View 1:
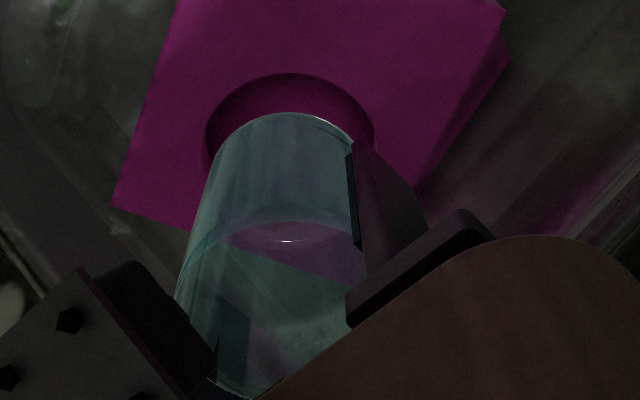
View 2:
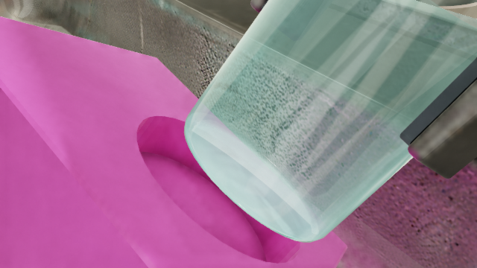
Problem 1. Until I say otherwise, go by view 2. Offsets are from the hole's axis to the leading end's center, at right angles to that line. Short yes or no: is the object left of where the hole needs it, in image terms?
No
